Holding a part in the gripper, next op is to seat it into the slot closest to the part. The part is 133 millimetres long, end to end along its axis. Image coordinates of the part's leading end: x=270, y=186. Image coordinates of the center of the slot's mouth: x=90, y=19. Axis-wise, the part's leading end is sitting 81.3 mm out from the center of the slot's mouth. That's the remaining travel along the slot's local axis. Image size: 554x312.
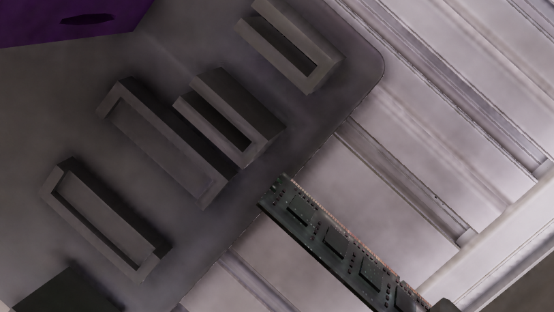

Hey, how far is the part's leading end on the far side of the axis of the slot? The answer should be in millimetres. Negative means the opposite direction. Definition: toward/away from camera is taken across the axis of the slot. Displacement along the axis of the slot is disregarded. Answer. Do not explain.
-5
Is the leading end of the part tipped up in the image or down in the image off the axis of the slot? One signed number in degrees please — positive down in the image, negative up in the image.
0
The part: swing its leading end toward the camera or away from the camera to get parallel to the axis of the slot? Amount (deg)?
0°
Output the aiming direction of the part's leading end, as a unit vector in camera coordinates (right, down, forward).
[-0.75, -0.66, 0.02]
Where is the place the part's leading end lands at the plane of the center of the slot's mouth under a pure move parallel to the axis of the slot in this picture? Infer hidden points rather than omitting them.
x=81, y=17
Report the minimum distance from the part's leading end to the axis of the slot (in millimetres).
6 mm
